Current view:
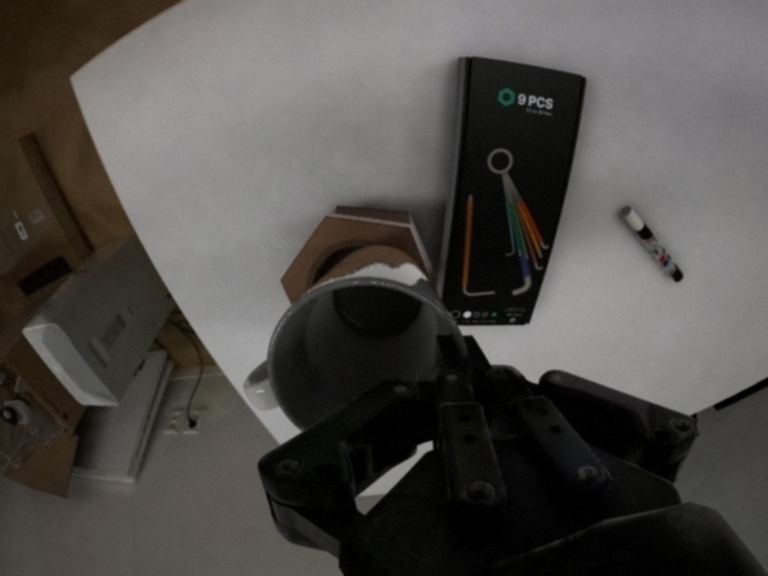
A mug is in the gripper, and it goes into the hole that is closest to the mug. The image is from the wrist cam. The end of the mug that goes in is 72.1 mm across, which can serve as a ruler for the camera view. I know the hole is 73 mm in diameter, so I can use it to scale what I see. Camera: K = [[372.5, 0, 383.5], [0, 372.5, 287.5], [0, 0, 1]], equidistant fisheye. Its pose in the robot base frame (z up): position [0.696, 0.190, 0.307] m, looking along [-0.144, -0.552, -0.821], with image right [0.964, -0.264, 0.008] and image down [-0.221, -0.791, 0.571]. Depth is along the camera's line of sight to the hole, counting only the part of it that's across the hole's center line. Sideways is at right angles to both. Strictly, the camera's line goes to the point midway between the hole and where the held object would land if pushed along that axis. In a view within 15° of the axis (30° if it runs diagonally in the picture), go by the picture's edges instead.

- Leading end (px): (378,292)
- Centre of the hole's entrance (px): (358,293)
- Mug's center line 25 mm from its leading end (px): (376,303)
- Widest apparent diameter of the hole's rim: 94 px
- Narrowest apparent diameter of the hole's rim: 89 px
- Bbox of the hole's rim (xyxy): [312, 246, 405, 336]
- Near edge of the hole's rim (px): (378,251)
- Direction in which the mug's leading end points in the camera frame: [0.02, -0.26, 0.96]
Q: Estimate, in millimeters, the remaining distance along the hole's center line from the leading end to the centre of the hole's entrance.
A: Hard to tell at this size: probably 6 to 35 mm. A closer look would settle it.
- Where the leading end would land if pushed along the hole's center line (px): (380,287)
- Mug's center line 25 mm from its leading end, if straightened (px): (374,302)
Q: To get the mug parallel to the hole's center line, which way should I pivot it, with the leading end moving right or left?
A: Right
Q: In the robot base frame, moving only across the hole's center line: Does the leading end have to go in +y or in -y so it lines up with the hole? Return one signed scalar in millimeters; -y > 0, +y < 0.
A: 0
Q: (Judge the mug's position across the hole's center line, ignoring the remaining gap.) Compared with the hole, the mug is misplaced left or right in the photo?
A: Right
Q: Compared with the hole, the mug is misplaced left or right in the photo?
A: Right
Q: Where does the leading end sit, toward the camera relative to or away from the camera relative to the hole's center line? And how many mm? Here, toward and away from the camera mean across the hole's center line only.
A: Toward, 12 mm
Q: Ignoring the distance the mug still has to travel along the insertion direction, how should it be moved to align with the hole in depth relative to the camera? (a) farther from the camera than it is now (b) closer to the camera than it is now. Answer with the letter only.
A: a
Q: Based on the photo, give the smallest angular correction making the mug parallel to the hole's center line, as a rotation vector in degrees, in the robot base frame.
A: [-2, -3, 1]
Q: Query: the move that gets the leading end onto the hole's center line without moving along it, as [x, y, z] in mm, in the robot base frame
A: [-17.9, -0.1, 0.0]
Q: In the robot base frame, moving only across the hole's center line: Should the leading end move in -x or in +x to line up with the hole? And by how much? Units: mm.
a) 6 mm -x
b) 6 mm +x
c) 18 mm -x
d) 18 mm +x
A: c
